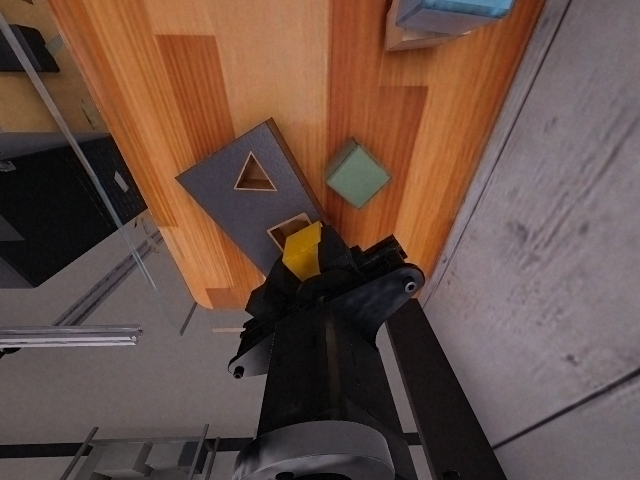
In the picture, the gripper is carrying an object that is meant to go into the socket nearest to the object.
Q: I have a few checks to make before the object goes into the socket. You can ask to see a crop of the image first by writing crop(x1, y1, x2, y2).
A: crop(240, 180, 370, 310)
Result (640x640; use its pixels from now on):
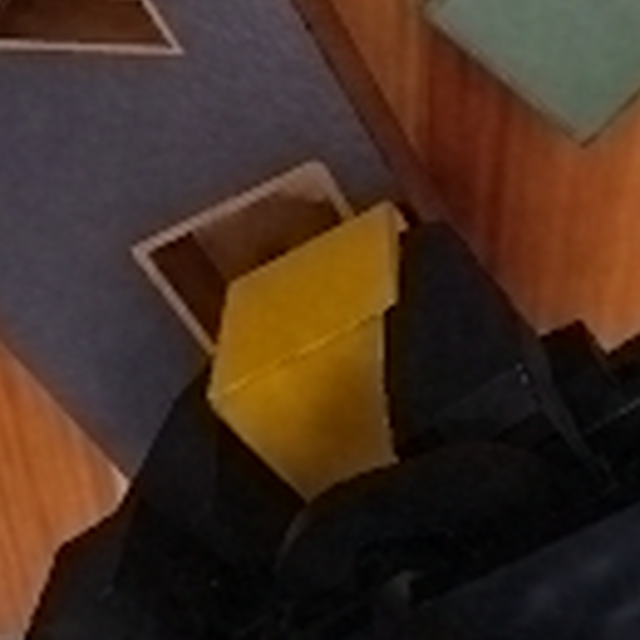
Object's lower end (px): (354, 312)
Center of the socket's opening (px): (277, 286)
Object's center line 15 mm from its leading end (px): (355, 367)
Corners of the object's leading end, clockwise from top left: (224, 283), (390, 195), (479, 339), (322, 415)
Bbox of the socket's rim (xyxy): [143, 172, 405, 385]
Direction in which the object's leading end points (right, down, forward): [-0.05, -0.50, 0.87]
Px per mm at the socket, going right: 6.6
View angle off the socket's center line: 35°
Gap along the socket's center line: 4 mm
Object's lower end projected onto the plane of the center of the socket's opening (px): (354, 296)
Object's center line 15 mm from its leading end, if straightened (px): (353, 375)
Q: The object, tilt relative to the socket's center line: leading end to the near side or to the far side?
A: Far side
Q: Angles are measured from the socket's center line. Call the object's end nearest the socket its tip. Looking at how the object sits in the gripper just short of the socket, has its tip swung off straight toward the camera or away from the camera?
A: Its tip has swung 5° away from the camera.
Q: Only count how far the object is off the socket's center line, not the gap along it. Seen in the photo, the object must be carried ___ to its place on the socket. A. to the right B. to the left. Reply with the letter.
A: B
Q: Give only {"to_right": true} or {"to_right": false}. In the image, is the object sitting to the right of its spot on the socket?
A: {"to_right": true}
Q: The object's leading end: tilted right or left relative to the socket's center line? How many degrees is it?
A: 1° left
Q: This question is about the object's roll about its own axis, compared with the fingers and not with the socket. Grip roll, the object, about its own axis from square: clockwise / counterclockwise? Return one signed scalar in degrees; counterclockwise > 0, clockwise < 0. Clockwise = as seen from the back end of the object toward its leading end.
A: -7
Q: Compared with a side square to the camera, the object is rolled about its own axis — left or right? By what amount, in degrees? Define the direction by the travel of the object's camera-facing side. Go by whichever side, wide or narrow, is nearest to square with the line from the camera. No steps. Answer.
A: 29° left
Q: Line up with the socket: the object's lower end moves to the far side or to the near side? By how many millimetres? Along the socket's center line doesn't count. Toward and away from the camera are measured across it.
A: 1 mm to the near side
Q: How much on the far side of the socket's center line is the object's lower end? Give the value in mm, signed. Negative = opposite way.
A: 1
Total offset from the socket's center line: 12 mm
